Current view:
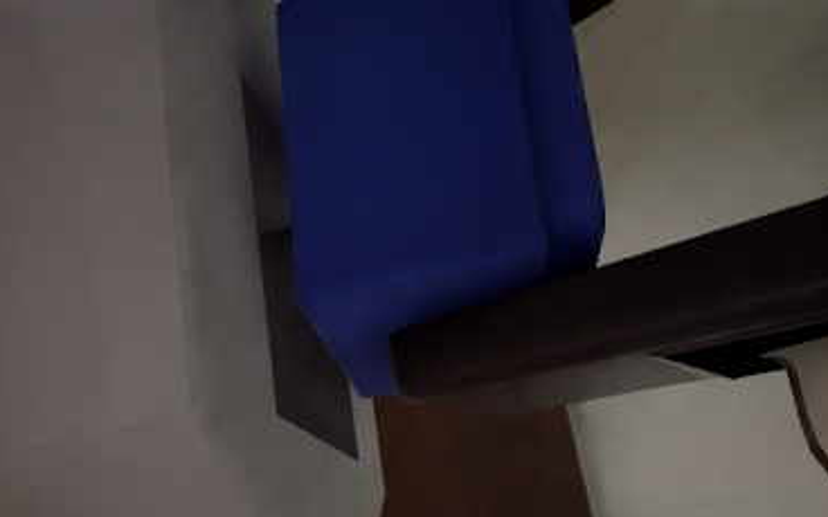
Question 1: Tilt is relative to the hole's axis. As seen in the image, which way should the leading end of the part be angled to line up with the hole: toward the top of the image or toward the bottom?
bottom

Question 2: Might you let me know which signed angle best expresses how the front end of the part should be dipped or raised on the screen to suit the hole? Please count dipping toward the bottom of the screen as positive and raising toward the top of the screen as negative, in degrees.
+2°

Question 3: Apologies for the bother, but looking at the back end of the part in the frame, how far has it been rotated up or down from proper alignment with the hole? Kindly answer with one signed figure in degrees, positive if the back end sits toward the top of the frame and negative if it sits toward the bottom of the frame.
-2°

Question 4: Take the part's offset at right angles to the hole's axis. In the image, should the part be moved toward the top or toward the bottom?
Bottom

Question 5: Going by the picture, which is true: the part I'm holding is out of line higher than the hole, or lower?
higher

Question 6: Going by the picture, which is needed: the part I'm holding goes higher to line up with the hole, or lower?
lower
